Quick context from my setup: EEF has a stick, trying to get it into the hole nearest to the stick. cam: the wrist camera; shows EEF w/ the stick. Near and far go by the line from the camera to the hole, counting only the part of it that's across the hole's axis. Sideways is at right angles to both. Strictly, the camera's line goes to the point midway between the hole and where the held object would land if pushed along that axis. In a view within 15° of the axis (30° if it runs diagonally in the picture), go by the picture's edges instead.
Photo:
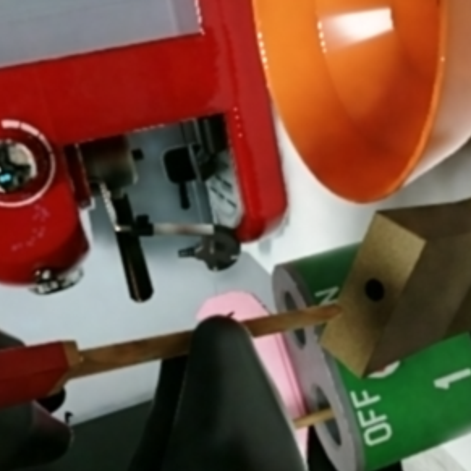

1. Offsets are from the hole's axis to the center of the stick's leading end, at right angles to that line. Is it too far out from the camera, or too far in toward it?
Too far out from the camera, 2.0 mm.

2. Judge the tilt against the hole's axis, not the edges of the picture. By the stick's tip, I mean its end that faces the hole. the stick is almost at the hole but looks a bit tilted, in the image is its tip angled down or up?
its tip is angled down.

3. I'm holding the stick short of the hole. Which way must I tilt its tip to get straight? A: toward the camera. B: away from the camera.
A

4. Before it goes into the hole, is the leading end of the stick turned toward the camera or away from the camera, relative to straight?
away

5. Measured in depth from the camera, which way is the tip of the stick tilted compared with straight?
Away from the camera

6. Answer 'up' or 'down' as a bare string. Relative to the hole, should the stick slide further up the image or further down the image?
up

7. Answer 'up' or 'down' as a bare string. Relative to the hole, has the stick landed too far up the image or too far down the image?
down
